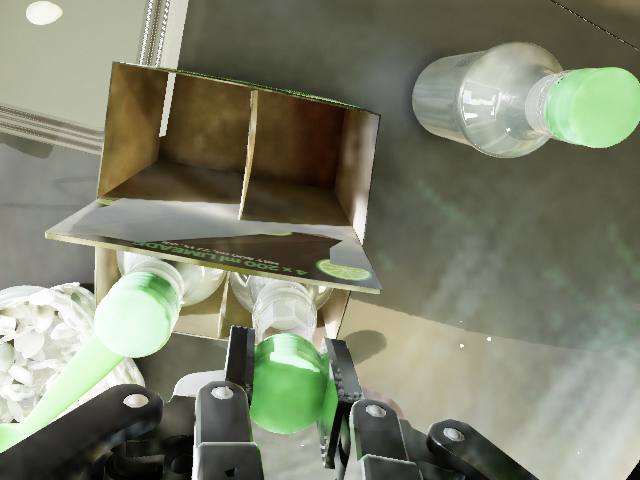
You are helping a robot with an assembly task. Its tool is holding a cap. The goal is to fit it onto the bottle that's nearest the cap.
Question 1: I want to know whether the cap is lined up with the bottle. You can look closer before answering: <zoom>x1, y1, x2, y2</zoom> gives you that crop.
<zoom>200, 290, 350, 440</zoom>
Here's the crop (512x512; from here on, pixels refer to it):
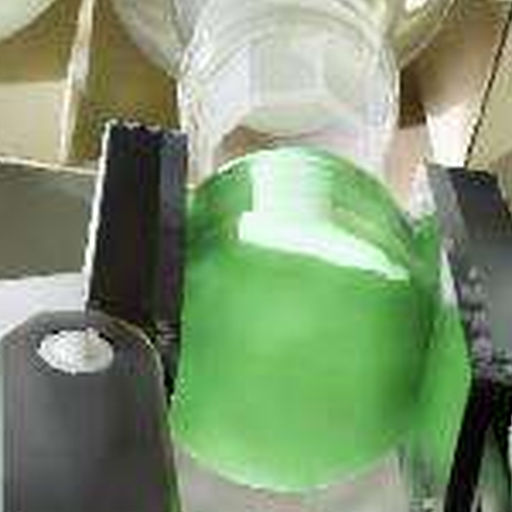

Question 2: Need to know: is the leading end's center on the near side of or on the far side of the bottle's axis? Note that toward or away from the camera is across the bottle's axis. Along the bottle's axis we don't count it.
Far side

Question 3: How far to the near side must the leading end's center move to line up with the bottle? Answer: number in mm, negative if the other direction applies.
2.2

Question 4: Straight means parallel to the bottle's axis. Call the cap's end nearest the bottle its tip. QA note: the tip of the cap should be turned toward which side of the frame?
Right

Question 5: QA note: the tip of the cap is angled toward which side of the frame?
Left

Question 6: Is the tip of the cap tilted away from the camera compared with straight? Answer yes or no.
yes

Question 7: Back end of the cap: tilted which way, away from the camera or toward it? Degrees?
Toward the camera, 5°

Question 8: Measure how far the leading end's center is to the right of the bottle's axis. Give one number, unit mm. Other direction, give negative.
-0.7

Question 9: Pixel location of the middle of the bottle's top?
(291, 175)

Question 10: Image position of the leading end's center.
(287, 270)

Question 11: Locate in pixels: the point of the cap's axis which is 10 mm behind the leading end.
(292, 321)

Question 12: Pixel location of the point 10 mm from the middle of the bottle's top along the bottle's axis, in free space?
(293, 224)

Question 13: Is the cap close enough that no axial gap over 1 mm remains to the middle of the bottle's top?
No

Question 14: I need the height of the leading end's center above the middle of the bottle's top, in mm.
14.8

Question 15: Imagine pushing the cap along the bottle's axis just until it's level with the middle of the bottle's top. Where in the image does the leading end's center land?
(285, 194)
